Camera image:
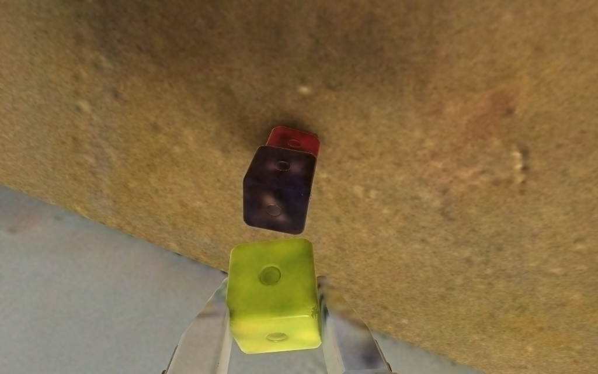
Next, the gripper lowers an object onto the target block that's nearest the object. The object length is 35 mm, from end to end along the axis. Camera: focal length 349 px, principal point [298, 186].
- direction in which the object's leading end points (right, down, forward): [-0.05, -0.72, 0.70]
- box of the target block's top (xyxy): [242, 181, 308, 237]
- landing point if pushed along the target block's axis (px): [288, 212]
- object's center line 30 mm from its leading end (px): [276, 324]
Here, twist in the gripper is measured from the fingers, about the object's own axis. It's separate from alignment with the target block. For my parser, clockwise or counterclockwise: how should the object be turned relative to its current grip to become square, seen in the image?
clockwise
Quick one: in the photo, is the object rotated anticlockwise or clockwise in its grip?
It's rotated anticlockwise in its grip.
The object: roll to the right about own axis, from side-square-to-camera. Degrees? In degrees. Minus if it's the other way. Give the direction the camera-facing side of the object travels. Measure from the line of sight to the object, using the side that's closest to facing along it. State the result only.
-8
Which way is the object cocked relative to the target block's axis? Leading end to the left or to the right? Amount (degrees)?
left, 13 deg
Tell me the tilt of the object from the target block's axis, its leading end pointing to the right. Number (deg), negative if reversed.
-13
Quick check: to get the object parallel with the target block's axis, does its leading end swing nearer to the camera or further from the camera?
further
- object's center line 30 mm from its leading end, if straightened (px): [260, 320]
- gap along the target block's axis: 31.5 mm
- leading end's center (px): [276, 260]
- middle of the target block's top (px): [273, 211]
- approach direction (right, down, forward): [0.16, -0.64, 0.75]
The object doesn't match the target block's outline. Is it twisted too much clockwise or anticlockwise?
anticlockwise
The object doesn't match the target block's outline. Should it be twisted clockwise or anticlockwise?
clockwise
